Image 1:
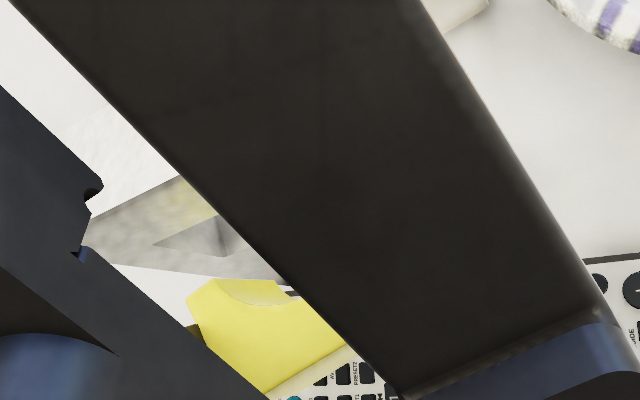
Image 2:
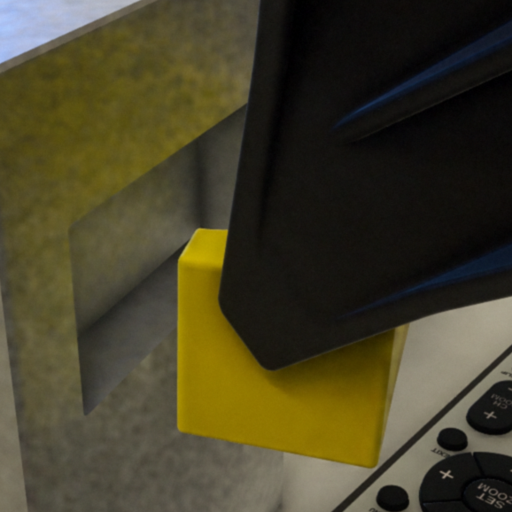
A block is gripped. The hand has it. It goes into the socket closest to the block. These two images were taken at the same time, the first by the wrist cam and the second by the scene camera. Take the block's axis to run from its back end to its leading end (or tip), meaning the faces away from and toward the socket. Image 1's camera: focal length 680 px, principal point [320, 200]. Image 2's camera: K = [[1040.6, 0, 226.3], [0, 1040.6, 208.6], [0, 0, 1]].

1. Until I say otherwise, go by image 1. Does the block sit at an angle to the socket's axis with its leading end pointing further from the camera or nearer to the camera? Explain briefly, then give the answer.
Leading end at [305, 237]
10 mm back along its center line: [323, 272]
If it were straight, that would be at [316, 275]
The difference has a component of 0.3 px nearer to the camera
At about 0.89 px/mm, that's 0.3 / 0.89 = 0.3 mm
Its back end leans asin(0.3 / 10) = 2° that way, so its leading end points further from the camera
So: Further
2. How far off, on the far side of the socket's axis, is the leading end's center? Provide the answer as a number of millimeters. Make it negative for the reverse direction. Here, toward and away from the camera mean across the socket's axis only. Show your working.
Image 1: leading end at [305, 237], socket at [287, 208]
Image 2: leading end at [231, 248], socket at [181, 236]
Let g be the gap along the axis, d the offset away from image 1's camera, and s the offset to the right in image 1
s ≈ 2.3 mm
In image 1 it looks 7.9 mm out along the axis: 0.95 g + 0.31 d = 7.9
In image 2 it looks 0.2 mm across the axis (down is positive): 0.99 d - 0.12 s = 0.2
Solving: g = 8.2 mm, d = 0.5 mm
So: 0.5
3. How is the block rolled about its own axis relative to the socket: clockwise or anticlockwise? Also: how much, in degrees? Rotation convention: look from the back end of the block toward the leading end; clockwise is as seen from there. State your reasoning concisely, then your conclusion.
Across its leading end, its midline runs from [217, 297] to [403, 170]
Matched to the socket, that would run from [216, 297] to [404, 170]
So it's rolled about 1° anticlockwise
So: 1 deg anticlockwise
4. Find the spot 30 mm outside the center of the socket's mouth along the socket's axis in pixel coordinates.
[320, 325]
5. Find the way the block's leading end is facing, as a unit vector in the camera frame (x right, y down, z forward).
[-0.45, -0.83, 0.33]
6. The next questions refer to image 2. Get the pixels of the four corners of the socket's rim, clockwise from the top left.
[67, 227], [261, 89], [260, 243], [84, 418]
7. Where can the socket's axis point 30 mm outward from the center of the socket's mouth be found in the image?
[353, 275]
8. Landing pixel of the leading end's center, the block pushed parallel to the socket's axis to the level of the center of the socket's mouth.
[187, 238]
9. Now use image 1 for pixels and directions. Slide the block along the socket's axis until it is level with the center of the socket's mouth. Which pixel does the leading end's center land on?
[296, 206]
